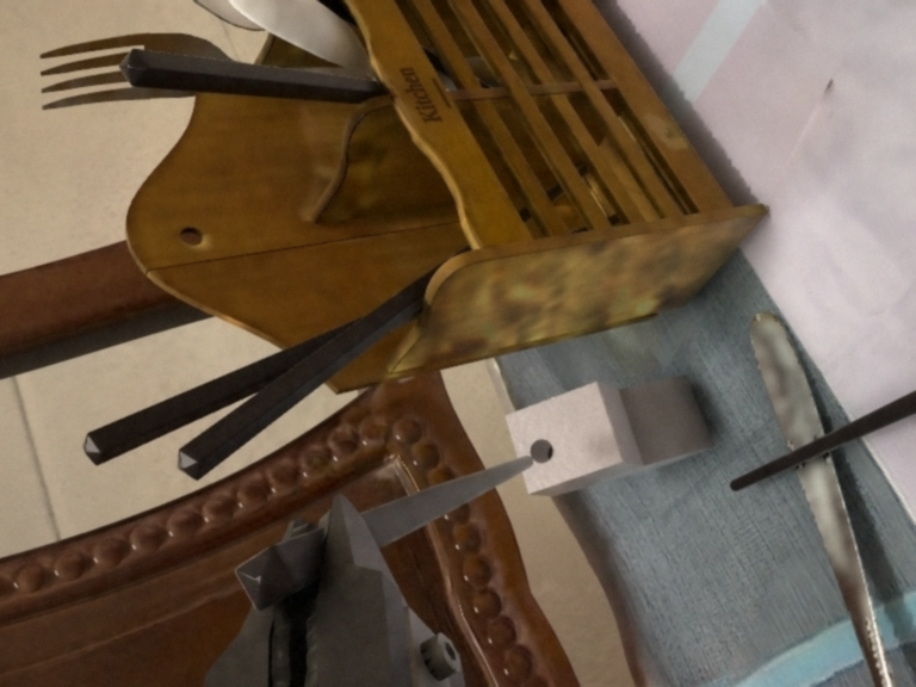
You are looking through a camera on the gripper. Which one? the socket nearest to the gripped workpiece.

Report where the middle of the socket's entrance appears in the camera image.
[541, 451]
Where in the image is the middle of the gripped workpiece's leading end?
[527, 461]
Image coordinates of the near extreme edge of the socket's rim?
[552, 453]
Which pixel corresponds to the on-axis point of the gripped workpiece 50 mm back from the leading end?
[503, 472]
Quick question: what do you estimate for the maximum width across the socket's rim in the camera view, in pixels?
24 px
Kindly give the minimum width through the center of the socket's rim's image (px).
23 px
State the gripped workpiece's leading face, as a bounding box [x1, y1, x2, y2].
[521, 455, 533, 468]
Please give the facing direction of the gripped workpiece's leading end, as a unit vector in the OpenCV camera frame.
[0.21, 0.04, 0.98]
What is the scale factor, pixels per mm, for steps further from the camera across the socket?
2.5
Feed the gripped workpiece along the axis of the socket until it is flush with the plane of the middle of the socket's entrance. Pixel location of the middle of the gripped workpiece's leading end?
[551, 465]
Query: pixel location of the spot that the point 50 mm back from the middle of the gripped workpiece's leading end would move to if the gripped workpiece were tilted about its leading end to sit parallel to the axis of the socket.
[474, 453]
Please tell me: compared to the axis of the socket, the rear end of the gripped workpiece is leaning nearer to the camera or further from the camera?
nearer
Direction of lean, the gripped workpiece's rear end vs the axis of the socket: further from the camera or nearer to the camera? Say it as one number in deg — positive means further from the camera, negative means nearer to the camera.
-12
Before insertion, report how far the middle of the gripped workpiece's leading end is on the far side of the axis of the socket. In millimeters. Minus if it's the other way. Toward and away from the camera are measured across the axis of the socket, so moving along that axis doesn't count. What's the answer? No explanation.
-4.9
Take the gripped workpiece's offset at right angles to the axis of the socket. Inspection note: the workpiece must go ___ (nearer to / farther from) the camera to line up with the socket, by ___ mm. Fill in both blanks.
Farther from, 4.9 mm
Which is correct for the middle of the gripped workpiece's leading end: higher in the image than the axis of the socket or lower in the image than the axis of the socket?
lower
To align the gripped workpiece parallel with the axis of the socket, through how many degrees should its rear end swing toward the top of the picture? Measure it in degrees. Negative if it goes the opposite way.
5
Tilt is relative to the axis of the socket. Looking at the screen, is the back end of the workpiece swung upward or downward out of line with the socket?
downward
